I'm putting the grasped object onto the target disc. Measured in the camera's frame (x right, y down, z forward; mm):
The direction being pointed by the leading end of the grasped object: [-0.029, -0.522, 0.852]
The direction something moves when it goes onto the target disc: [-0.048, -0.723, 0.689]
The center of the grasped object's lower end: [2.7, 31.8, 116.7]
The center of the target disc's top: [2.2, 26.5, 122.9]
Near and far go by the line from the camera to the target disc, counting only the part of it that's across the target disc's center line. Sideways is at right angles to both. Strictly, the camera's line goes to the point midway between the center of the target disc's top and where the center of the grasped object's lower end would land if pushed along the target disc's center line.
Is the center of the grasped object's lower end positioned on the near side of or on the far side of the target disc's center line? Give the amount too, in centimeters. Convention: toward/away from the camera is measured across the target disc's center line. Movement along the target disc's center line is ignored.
0.07 cm to the near side

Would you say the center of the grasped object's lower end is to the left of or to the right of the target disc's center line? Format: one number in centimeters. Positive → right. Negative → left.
0.01

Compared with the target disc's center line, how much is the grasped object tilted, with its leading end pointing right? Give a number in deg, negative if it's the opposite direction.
0.2

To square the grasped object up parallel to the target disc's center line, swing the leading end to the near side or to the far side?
Near side
